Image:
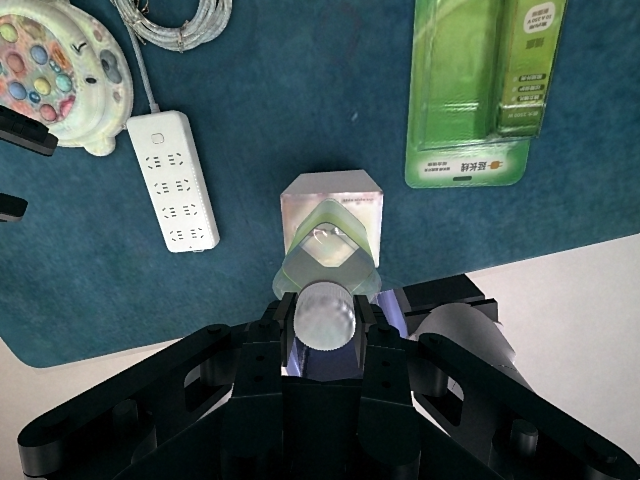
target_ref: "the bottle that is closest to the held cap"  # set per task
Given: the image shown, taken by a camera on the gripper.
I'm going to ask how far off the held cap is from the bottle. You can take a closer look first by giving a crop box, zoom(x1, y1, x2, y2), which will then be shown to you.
zoom(270, 250, 370, 350)
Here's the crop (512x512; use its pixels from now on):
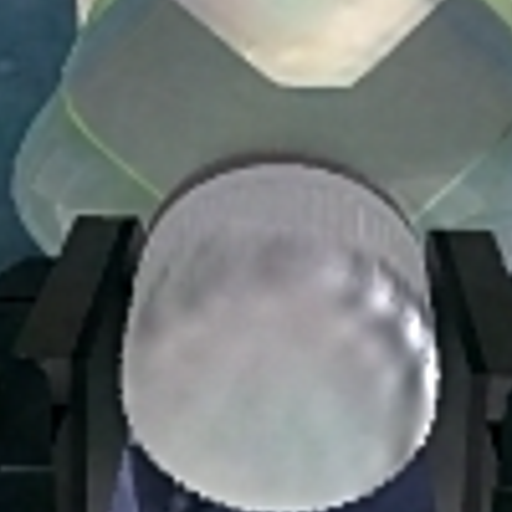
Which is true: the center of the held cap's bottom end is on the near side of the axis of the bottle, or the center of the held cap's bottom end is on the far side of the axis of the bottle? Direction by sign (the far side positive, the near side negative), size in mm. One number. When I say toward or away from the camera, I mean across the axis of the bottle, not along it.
-0.5
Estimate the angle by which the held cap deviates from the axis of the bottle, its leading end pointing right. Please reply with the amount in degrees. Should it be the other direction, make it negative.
-1
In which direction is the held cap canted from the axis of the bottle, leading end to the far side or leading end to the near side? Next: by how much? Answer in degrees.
2° to the near side
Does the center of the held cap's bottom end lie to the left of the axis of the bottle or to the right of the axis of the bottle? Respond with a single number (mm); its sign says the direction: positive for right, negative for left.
0.4
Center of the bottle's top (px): (279, 279)
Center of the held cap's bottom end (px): (282, 290)
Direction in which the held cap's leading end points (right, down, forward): [0.04, -0.36, 0.93]
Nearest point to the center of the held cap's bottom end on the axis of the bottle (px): (278, 293)
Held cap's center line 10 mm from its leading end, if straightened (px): (277, 344)
